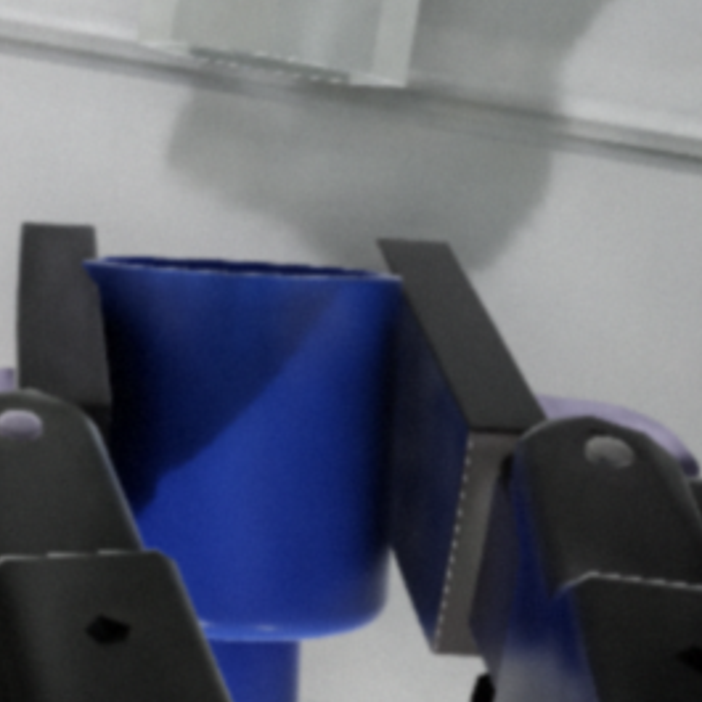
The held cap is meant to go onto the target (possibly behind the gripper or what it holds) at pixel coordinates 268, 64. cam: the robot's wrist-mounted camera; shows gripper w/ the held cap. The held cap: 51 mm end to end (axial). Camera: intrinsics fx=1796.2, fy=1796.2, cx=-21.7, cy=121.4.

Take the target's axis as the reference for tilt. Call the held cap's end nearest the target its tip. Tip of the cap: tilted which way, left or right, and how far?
7° to the left
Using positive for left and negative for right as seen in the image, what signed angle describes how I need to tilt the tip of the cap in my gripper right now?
-7°
